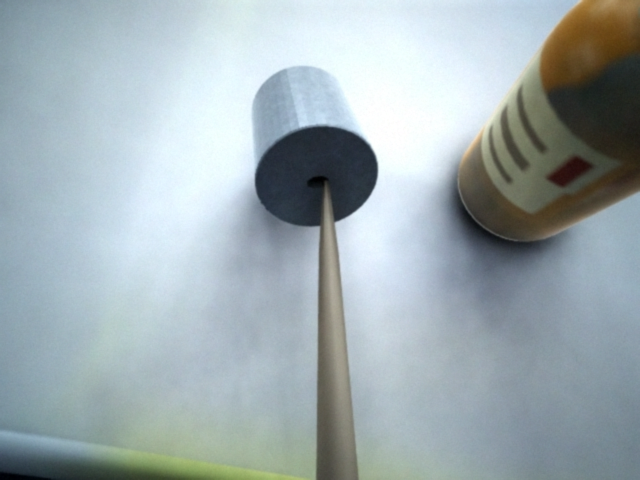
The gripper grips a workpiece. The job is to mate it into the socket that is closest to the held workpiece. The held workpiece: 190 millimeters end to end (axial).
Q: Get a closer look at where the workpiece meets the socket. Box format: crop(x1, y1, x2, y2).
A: crop(270, 150, 380, 260)
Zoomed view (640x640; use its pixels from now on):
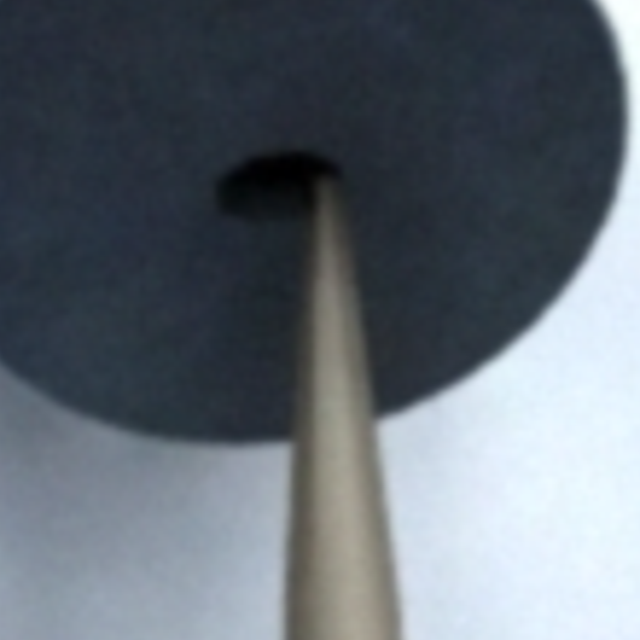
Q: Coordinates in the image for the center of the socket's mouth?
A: (279, 188)
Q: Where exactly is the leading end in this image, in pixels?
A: (326, 195)
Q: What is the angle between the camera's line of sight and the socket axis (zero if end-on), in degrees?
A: 38°
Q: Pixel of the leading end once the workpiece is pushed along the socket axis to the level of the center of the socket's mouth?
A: (320, 174)
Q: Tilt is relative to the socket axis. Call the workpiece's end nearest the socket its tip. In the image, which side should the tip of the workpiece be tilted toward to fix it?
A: Left
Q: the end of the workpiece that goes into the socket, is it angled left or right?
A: right
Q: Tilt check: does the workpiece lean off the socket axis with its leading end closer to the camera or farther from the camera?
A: farther
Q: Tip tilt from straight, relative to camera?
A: 5° away from the camera.
